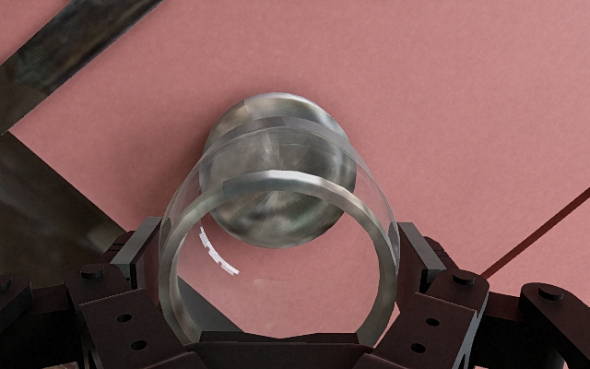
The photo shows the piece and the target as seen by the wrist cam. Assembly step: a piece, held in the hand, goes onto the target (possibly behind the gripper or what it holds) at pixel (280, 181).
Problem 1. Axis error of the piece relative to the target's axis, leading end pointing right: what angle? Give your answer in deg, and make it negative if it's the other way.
6.0

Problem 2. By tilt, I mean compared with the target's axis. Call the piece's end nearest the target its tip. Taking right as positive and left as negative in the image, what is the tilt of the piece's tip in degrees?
6.0°

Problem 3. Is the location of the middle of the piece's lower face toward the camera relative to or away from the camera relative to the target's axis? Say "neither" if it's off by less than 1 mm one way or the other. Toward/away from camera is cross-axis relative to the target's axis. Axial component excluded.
Away

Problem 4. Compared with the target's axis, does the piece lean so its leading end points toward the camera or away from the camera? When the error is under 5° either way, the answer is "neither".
neither

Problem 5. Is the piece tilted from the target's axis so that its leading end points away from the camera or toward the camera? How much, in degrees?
Away, 1.6°

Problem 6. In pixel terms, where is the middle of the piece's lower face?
(282, 207)

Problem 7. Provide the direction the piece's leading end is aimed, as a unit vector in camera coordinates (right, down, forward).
[-0.01, -0.32, 0.95]

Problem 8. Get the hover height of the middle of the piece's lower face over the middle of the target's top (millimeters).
13 mm

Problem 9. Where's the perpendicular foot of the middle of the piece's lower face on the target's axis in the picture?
(282, 191)

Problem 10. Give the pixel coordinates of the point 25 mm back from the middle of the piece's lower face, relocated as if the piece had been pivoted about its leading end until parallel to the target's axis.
(288, 233)

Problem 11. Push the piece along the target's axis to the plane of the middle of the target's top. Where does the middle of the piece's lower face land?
(279, 196)
